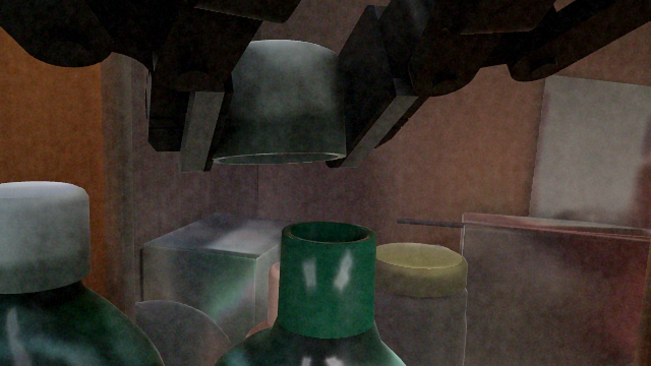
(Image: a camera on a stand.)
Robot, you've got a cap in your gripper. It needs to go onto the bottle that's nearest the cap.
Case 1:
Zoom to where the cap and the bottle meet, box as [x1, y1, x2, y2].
[90, 0, 410, 320]
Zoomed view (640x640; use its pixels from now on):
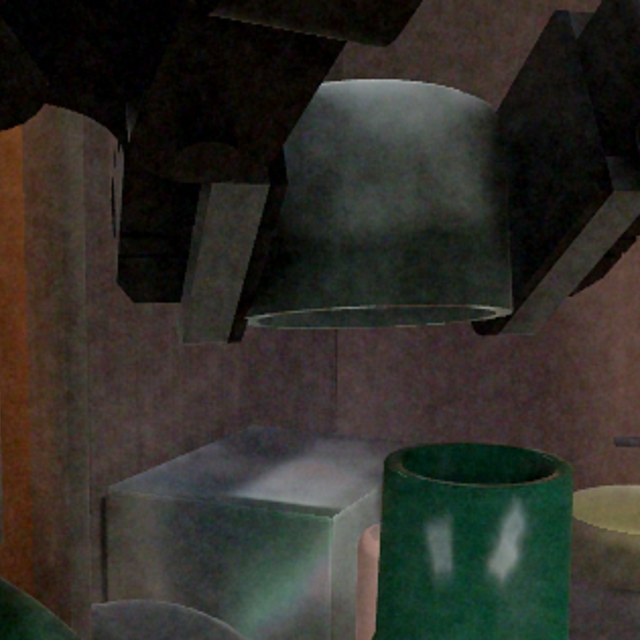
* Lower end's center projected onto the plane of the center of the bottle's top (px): (374, 458)
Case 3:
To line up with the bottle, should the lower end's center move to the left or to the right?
Right
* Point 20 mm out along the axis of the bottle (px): (485, 292)
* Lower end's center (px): (377, 318)
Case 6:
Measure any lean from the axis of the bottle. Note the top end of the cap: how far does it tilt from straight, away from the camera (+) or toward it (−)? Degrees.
12°
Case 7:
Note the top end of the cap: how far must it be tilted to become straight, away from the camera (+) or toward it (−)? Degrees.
-12°
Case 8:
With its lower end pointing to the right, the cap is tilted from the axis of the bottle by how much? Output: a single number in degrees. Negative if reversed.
4
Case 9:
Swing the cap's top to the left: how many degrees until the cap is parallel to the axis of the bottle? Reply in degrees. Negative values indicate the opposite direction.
-4
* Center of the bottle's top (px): (478, 463)
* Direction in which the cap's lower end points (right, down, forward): [0.04, 1.00, -0.04]
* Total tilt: 12 deg
